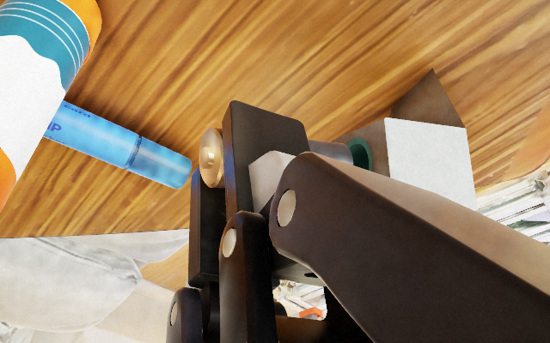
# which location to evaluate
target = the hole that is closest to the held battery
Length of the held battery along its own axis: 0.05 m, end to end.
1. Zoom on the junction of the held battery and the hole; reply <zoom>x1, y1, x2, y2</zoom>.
<zoom>140, 40, 440, 340</zoom>
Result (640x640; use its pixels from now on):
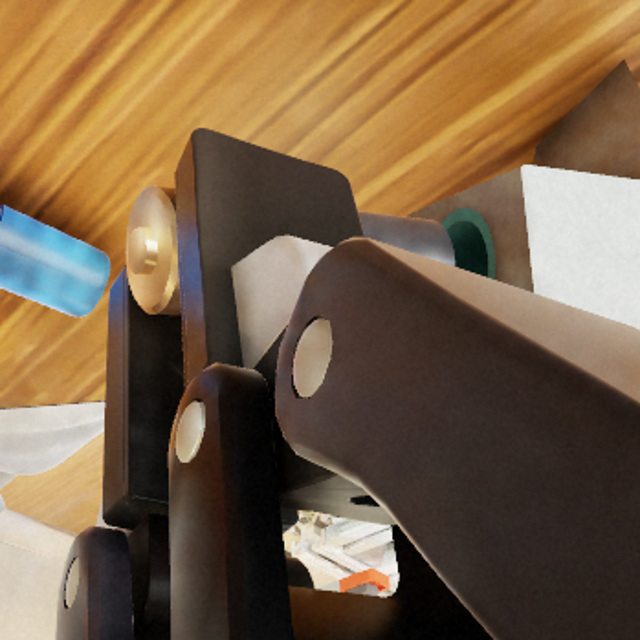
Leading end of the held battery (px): (428, 270)
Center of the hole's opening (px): (459, 272)
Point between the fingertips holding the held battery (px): (226, 229)
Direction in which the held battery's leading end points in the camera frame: [0.81, 0.04, 0.59]
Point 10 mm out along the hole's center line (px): (408, 269)
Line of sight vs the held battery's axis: 45°
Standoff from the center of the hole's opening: 6.4 mm
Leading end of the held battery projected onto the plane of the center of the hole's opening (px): (461, 272)
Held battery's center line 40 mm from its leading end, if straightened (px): (185, 257)

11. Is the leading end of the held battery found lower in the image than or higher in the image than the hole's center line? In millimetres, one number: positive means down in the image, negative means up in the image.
0.0

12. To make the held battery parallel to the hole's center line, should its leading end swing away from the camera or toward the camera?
Toward

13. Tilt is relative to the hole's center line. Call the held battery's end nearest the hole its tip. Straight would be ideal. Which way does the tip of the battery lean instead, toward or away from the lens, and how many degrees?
Away from the lens, 8°
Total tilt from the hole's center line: 8°
